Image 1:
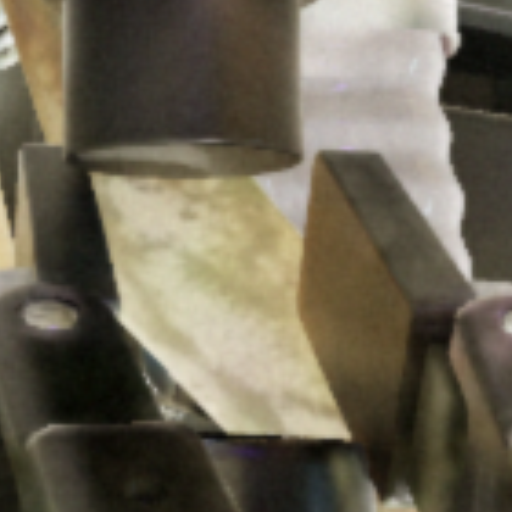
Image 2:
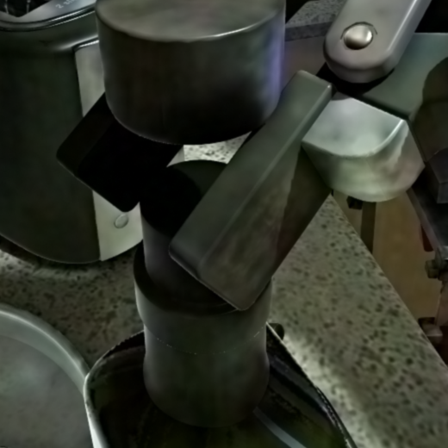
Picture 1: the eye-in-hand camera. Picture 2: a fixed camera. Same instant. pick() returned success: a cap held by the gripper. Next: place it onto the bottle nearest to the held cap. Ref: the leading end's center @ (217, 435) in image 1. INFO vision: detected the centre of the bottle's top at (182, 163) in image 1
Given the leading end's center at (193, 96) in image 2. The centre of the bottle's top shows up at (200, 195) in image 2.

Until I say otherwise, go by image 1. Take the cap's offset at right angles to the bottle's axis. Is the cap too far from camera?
Yes
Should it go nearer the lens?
Yes
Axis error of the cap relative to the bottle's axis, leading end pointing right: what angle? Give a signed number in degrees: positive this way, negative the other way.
0
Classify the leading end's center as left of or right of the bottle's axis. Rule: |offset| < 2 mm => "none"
right
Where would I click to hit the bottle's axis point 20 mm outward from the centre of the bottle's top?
(186, 361)
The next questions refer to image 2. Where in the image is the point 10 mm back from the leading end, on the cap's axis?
(191, 45)
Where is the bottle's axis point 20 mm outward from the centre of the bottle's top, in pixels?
(197, 113)
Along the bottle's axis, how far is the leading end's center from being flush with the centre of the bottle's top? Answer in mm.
27 mm
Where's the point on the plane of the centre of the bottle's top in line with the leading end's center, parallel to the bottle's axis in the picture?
(198, 214)
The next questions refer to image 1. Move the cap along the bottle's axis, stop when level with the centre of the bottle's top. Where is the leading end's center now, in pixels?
(211, 169)
